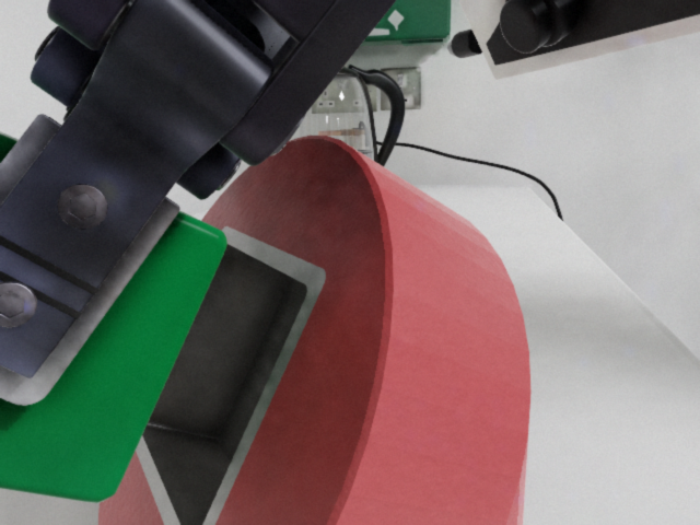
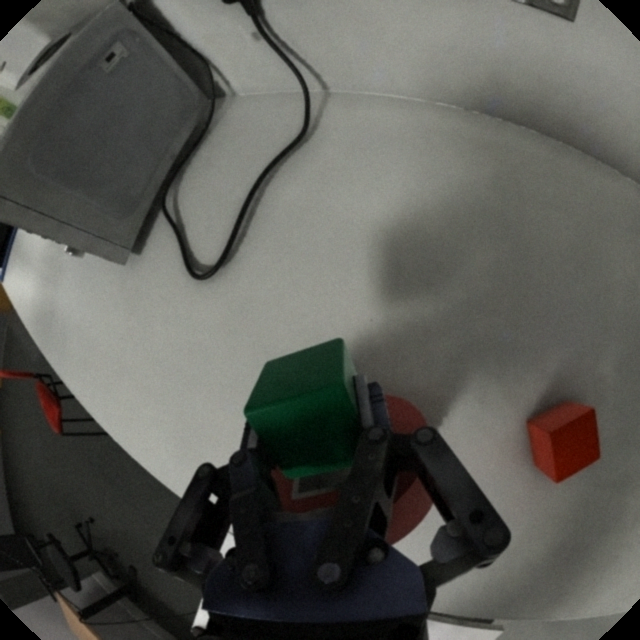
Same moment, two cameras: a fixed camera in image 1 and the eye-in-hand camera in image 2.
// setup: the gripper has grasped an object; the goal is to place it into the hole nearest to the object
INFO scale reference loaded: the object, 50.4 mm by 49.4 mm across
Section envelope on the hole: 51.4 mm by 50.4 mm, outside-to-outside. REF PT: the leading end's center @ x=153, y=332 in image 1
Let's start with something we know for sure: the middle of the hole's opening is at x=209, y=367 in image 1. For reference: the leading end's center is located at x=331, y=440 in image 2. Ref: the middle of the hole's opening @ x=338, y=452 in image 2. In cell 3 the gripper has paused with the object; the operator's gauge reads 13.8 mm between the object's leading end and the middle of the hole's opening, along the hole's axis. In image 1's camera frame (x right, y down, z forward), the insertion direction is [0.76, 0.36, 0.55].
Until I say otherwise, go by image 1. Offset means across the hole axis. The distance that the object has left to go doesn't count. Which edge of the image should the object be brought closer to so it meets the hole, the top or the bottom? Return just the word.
bottom
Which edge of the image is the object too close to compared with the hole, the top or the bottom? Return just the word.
top
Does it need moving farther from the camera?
No.
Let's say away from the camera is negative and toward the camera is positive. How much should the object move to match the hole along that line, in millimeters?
+1.0 mm
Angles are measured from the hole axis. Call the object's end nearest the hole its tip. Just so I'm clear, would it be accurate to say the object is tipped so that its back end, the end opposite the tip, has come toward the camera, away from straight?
No
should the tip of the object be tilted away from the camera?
yes
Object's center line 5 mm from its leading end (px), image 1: x=129, y=324
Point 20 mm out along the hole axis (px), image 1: x=118, y=341
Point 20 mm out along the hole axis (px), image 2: x=324, y=430
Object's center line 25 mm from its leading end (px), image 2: x=315, y=409
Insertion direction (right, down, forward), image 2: [0.44, 0.85, 0.29]
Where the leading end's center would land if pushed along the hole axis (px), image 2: x=341, y=455
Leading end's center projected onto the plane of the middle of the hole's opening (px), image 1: x=213, y=350
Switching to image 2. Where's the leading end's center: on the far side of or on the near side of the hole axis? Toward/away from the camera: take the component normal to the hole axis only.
Near side
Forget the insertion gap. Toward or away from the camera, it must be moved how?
Away from the camera
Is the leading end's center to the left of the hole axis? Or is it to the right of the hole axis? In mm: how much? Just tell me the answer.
Right, 0.4 mm
